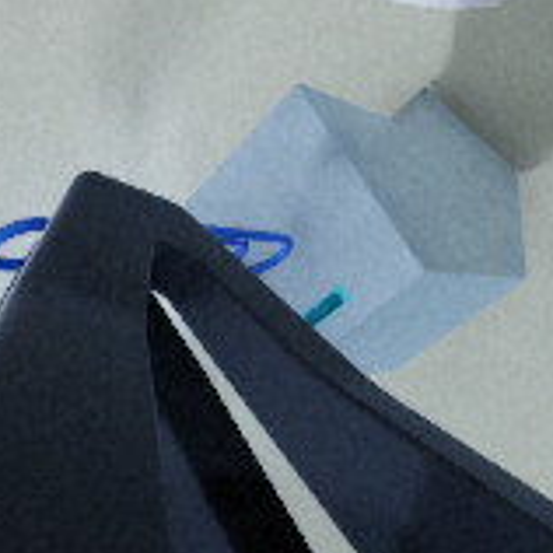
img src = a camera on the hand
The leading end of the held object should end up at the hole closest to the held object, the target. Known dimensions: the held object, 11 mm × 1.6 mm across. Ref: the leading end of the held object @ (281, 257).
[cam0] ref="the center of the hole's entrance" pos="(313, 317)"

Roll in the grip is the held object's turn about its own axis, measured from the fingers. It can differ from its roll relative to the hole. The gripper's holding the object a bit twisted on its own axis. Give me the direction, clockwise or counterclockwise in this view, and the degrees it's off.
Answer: Clockwise, 12°
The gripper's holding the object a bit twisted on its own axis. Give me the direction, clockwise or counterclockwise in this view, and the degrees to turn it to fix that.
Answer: Counterclockwise, 12°
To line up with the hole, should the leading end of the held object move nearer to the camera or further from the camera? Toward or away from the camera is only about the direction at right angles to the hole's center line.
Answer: Nearer
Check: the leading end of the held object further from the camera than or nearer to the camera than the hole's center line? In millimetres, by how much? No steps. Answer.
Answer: Further, 4 mm
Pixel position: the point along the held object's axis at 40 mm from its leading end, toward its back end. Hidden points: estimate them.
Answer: (71, 243)
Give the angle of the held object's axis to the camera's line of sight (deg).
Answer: 37°
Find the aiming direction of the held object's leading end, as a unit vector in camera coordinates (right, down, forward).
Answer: [0.68, 0.08, 0.73]
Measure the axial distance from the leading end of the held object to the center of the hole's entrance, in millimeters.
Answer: 3 mm
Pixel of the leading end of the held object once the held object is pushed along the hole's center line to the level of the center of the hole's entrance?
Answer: (291, 258)
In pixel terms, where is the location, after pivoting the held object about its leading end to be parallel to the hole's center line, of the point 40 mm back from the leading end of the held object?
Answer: (72, 240)
